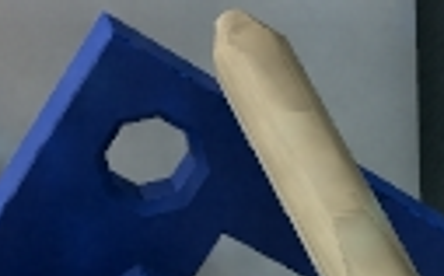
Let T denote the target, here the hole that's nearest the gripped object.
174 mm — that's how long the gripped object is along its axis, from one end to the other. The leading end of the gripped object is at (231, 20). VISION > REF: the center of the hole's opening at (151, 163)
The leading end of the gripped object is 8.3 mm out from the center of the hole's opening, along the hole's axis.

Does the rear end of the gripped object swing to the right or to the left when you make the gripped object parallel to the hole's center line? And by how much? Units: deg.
0°
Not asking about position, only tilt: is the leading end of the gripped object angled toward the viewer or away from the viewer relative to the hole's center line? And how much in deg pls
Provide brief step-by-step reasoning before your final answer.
Leading end at (231, 20)
30 mm back along its center line: (341, 224)
If it were straight, that would be at (291, 119)
The difference has a component of 130.1 px away from the viewer
At about 9.63 px/mm, that's 130.1 / 9.63 = 13.5 mm
Its rear end leans asin(13.5 / 30) = 27° that way, so its leading end points toward the viewer
So: Toward, 27°
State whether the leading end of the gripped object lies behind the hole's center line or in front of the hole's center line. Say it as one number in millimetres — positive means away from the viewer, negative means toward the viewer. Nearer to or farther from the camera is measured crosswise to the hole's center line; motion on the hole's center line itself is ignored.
-14.1
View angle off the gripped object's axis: 47°
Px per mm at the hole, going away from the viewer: 8.5
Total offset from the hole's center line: 20.4 mm
